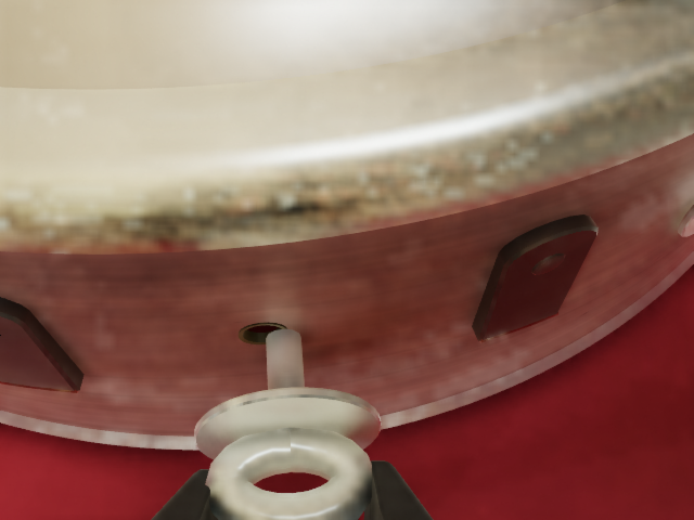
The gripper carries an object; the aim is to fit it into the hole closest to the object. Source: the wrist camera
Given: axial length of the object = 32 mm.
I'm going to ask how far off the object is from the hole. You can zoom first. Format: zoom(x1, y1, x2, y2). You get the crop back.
zoom(130, 230, 420, 520)
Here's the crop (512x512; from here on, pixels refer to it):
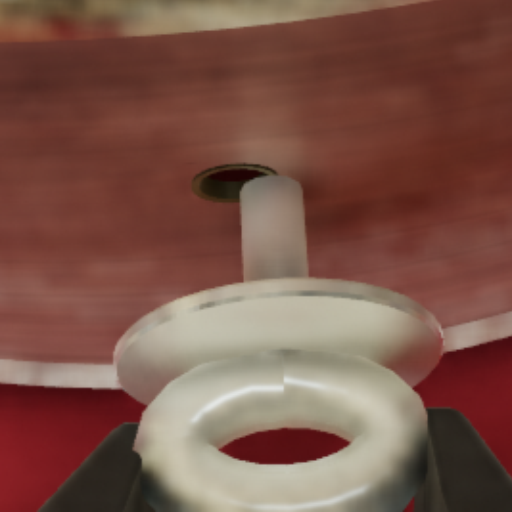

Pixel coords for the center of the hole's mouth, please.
(235, 185)

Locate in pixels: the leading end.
(271, 190)

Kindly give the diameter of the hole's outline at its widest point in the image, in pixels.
69 px

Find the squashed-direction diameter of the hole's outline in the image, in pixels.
28 px

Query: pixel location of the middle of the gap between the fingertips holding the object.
(287, 473)

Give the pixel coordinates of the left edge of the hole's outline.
(200, 188)

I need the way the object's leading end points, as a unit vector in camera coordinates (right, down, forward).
[-0.10, -0.81, 0.58]

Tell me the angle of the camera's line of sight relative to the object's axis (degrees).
60°

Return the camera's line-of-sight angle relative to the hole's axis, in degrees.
66°

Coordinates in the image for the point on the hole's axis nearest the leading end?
(236, 191)

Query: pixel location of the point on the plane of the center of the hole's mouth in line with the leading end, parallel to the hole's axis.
(271, 184)

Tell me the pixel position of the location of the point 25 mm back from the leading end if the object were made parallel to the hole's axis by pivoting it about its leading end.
(292, 474)

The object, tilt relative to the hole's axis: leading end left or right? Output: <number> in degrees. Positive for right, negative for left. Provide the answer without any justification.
1

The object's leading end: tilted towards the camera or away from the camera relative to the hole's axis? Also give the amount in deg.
Away, 6°

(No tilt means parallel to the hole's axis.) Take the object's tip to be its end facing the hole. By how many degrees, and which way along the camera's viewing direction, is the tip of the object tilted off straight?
6° away from the camera

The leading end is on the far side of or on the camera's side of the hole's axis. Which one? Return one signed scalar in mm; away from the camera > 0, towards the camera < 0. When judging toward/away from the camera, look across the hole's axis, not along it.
0.4

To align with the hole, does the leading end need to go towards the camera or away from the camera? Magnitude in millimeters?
Towards, 0.4 mm
